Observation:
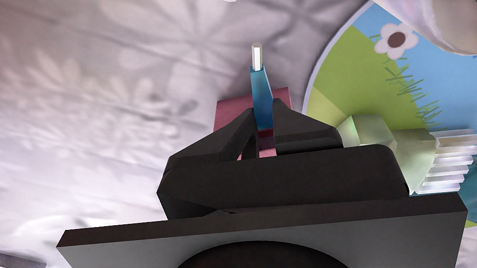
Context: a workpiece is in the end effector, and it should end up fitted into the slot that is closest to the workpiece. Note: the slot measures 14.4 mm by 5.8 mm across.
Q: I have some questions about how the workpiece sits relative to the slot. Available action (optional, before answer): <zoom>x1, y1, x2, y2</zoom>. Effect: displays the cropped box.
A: <zoom>210, 50, 320, 160</zoom>
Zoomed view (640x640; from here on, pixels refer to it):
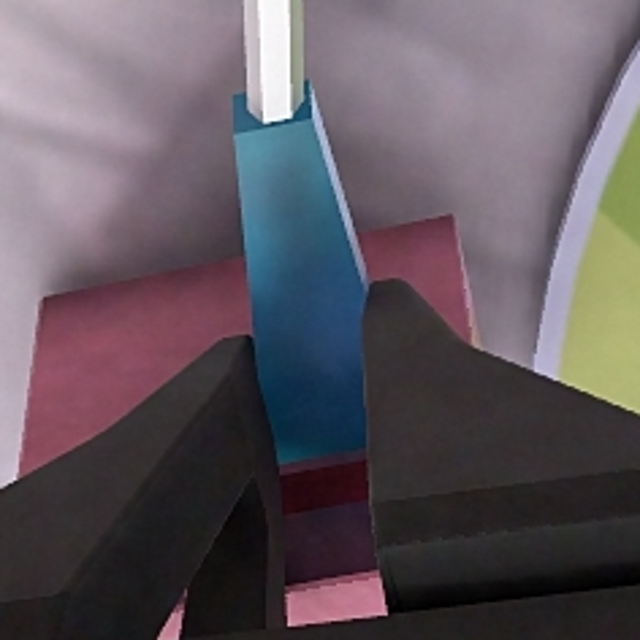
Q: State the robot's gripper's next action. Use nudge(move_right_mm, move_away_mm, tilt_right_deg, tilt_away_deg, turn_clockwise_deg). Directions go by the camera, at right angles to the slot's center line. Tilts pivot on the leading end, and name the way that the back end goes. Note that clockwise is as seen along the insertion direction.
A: nudge(-0.1, -3.8, -3, 10, -1)
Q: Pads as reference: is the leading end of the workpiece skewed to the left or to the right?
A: Left
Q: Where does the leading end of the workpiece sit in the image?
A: (336, 438)
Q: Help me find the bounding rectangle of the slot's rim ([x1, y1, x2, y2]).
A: [270, 449, 426, 517]
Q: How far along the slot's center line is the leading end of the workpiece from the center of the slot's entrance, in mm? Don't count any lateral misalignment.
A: 2.3 mm
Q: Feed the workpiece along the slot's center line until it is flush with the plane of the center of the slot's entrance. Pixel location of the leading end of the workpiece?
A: (341, 457)
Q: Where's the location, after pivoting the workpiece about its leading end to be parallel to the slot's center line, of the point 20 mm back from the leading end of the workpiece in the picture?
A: (289, 265)
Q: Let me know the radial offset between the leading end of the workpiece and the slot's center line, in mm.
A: 3.8
